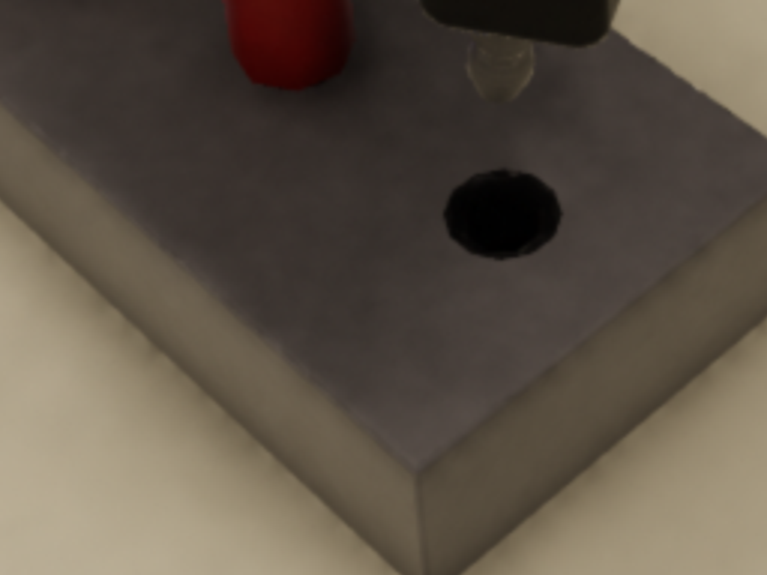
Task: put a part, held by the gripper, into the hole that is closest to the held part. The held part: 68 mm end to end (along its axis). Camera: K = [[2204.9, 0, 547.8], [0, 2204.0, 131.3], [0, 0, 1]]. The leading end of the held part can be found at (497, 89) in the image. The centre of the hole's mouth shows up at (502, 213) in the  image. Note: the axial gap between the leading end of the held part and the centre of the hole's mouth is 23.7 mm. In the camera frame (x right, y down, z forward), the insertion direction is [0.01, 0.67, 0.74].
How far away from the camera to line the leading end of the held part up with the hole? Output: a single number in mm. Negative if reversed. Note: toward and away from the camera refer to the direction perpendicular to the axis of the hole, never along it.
0.1
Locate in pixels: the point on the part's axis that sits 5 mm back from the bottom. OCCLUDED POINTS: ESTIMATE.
(500, 62)
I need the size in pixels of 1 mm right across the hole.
7.7
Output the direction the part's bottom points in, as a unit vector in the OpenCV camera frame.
[-0.08, 0.65, 0.76]
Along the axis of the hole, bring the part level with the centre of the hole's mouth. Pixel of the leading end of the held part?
(503, 214)
